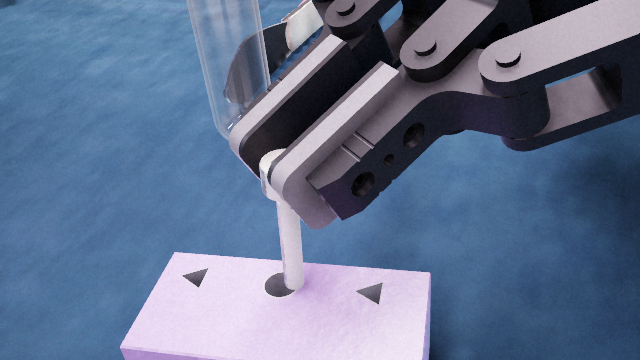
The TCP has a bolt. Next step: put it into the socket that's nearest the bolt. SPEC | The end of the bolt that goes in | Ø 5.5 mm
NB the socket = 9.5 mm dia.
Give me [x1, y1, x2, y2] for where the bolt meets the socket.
[220, 210, 360, 350]
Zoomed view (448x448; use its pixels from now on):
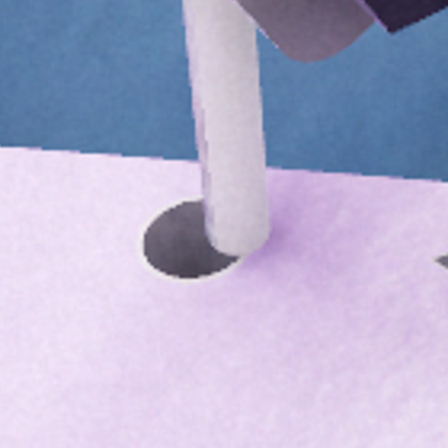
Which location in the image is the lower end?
(238, 233)
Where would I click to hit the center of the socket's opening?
(196, 238)
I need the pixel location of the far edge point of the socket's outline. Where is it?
(189, 200)
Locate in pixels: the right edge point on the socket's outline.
(249, 227)
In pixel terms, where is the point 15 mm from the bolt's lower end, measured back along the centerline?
(227, 108)
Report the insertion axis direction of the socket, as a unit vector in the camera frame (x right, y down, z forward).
[0.10, 0.81, 0.58]
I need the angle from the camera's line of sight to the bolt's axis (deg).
43
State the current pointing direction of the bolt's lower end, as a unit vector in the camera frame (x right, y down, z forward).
[0.04, 0.79, 0.61]
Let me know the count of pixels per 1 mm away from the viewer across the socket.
8.1
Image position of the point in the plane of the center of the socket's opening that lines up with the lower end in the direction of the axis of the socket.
(239, 240)
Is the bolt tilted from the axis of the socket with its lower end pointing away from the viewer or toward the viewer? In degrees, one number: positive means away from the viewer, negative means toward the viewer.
2
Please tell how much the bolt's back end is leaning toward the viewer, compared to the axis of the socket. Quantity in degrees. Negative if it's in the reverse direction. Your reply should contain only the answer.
2
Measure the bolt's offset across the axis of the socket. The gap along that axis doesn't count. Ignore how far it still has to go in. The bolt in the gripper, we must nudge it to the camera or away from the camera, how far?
Away from the camera, 1.3 mm.
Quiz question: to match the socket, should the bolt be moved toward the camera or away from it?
Away from it
